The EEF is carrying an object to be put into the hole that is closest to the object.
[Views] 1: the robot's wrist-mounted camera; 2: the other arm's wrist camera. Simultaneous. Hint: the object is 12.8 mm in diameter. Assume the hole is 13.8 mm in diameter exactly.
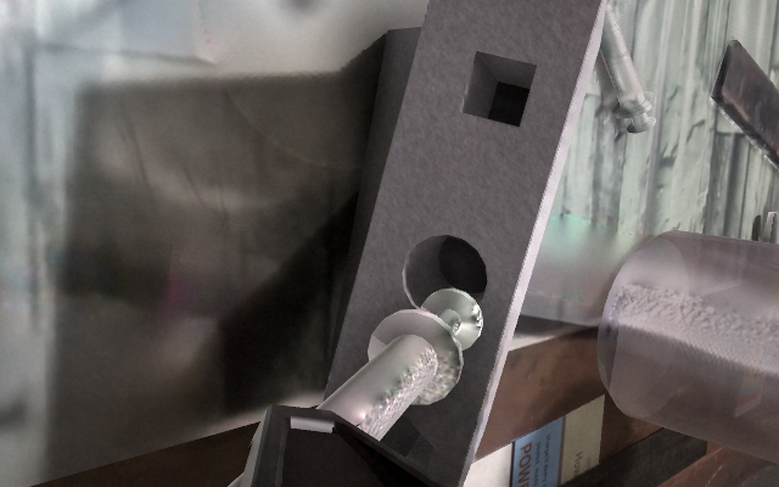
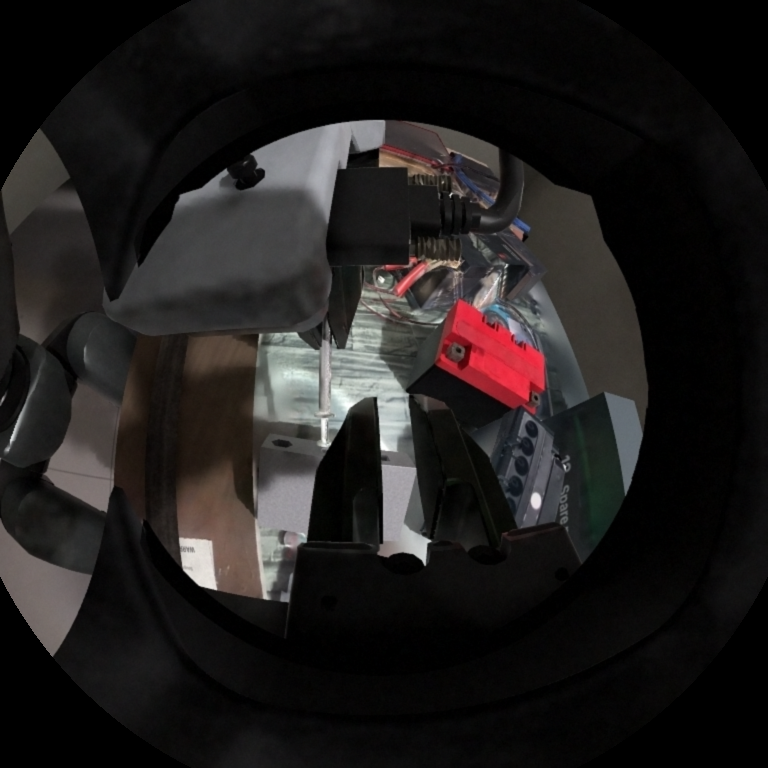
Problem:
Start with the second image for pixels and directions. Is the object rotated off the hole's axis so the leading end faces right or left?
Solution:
Right
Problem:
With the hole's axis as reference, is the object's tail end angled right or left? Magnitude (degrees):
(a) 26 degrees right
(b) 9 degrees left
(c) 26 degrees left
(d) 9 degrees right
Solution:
b
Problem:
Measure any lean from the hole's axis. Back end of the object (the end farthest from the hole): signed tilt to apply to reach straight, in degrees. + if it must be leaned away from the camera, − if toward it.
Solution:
-4°
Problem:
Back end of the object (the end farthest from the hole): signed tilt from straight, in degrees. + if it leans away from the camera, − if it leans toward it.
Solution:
4°
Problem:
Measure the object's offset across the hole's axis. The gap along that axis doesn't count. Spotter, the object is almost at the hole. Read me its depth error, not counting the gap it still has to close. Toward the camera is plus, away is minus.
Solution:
+3.8 mm
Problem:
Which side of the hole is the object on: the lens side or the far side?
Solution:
the lens side
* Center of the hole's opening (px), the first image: (444, 277)
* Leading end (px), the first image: (451, 318)
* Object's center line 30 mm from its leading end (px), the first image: (381, 390)
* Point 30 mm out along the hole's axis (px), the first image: (400, 305)
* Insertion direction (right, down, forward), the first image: [0.25, -0.07, 0.97]
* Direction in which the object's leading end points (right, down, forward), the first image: [0.35, -0.19, 0.92]
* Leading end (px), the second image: (325, 444)
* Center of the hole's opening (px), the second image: (332, 451)
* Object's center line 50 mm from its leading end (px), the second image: (325, 360)
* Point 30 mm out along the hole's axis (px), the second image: (339, 404)
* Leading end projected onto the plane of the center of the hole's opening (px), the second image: (323, 452)
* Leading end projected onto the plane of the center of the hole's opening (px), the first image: (457, 313)
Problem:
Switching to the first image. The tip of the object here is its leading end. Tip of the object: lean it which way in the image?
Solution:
Left
